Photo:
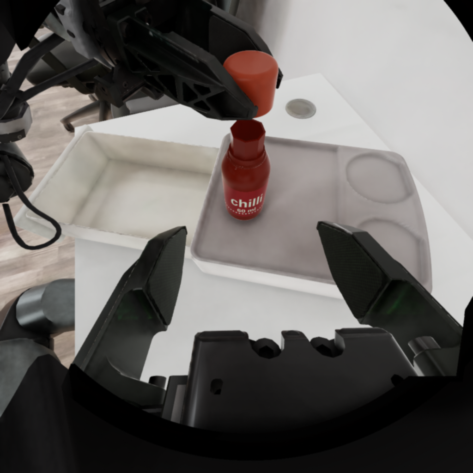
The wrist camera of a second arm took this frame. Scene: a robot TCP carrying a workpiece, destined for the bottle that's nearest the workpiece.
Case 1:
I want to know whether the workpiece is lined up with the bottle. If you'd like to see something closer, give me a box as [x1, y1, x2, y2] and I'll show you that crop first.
[190, 50, 310, 170]
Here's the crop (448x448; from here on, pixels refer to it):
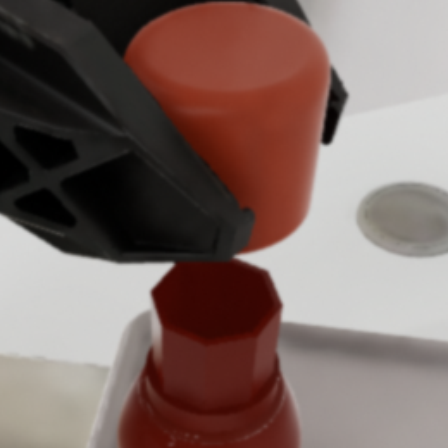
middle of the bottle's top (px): (216, 298)
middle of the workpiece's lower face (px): (220, 199)
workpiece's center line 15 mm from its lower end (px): (225, 91)
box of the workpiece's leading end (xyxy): [130, 146, 310, 257]
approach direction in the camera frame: [0.01, 0.39, 0.92]
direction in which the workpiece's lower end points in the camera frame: [0.01, 0.42, 0.91]
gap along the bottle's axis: 16.0 mm
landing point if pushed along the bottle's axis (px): (216, 287)
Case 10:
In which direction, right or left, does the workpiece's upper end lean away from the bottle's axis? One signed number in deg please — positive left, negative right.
0.2
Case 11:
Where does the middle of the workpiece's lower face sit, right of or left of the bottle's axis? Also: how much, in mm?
0.3 mm left
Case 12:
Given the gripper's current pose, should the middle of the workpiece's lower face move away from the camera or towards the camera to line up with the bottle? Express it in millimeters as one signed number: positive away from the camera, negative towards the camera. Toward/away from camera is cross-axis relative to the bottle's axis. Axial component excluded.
-3.1
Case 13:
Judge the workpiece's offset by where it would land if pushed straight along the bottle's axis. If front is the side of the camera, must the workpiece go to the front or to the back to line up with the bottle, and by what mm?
To the front, 3.1 mm.
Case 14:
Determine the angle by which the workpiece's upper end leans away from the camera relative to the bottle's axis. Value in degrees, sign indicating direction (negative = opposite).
1.5
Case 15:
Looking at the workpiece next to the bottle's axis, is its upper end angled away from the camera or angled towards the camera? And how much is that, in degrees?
1.5° away
